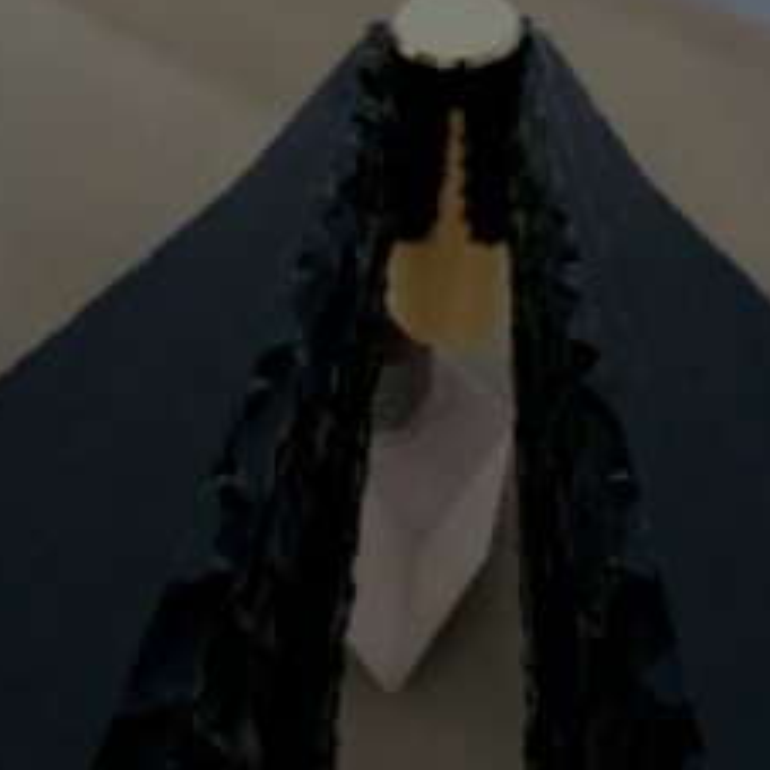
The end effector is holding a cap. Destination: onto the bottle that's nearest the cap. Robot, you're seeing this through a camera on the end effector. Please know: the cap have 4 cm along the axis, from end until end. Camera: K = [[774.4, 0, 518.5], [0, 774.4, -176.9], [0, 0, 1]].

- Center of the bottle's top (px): x=394, y=340
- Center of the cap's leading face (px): x=451, y=284
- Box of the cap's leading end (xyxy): [387, 231, 514, 347]
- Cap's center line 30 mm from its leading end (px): x=454, y=91
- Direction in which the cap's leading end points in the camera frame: [-0.04, 0.93, 0.35]
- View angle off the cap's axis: 38°
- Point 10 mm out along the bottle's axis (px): x=401, y=284
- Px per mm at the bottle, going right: 7.7
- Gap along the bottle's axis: 10 mm
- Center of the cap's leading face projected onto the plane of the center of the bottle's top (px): x=443, y=341
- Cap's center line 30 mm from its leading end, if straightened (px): x=479, y=92
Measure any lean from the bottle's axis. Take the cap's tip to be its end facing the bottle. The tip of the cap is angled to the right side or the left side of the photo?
It is angled to the right side.
